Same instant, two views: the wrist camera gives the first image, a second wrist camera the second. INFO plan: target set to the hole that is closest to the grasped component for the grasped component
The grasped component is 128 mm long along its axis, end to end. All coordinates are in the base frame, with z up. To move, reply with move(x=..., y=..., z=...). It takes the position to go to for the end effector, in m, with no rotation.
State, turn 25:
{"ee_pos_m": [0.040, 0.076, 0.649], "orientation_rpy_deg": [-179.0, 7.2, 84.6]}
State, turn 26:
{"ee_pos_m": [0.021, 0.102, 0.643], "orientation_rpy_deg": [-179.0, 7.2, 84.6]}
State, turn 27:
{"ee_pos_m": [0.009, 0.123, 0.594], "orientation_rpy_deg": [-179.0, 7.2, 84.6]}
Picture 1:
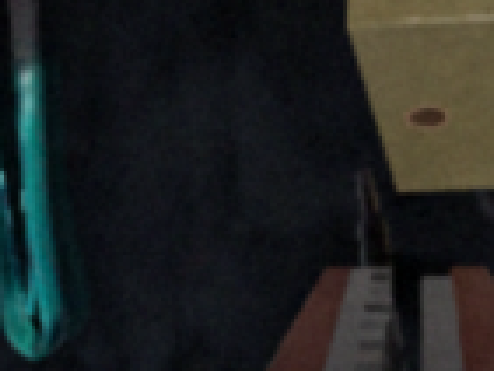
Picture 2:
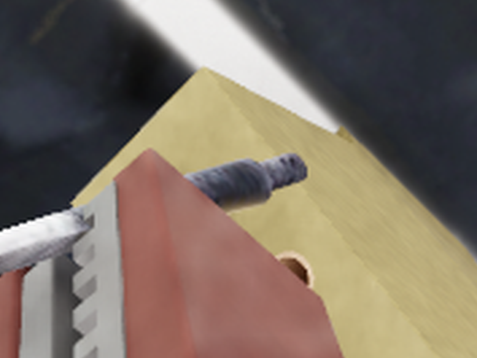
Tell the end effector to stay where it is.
move(x=0.009, y=0.123, z=0.594)
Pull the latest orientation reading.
[-179.0, 7.2, 84.6]
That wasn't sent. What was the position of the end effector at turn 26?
[0.021, 0.102, 0.643]
